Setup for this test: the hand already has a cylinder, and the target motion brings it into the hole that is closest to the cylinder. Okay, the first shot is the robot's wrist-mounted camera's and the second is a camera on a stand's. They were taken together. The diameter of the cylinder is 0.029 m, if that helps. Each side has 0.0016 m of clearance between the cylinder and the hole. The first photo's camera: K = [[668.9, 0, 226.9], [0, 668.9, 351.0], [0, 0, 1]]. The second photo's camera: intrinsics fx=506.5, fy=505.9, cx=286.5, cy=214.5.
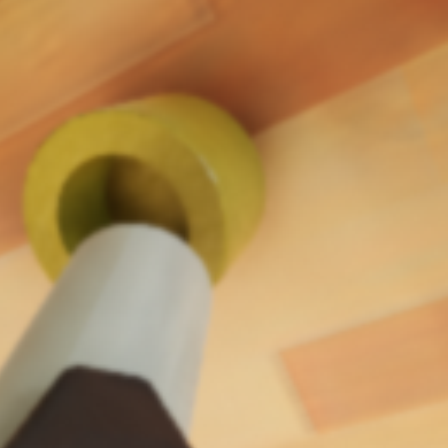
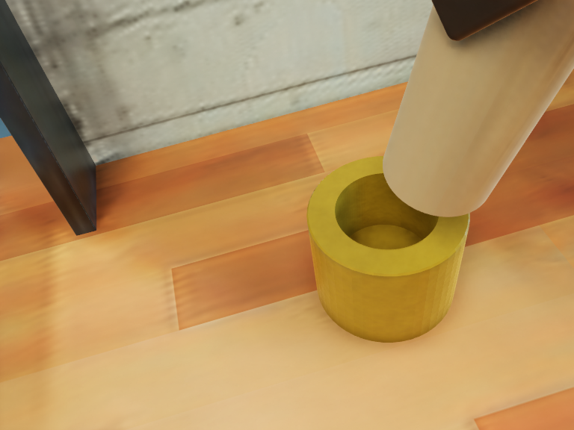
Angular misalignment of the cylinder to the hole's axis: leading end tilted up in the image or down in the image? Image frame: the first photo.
up
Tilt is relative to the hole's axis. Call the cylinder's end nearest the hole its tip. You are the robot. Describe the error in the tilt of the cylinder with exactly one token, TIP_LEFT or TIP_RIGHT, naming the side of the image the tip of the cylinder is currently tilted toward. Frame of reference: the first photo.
TIP_LEFT
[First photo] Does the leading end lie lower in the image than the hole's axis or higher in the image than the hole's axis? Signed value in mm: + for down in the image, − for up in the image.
7
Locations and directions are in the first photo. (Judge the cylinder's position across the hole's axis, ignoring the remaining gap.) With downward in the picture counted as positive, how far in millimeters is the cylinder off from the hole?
+7 mm
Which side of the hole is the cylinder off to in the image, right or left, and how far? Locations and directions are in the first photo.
Right, 13 mm
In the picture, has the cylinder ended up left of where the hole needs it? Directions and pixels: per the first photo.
No
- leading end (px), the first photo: x=139, y=293
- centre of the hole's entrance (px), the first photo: x=121, y=226
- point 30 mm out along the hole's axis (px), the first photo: x=58, y=266
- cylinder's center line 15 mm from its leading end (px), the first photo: x=124, y=331
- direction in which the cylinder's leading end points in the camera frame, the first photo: [0.06, -0.53, 0.85]
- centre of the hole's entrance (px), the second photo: x=386, y=208
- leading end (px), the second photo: x=436, y=171
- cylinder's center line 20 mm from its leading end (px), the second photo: x=461, y=119
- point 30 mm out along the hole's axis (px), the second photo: x=388, y=135
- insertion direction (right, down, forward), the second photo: [0.12, 0.66, 0.74]
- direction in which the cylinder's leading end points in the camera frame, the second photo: [-0.05, 0.55, 0.84]
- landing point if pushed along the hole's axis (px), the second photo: x=429, y=227
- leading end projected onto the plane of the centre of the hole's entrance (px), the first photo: x=177, y=258
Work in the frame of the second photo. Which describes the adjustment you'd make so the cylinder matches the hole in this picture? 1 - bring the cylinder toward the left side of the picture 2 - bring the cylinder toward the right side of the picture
1
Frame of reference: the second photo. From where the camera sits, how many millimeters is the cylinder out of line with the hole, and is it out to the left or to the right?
13 mm, to the right
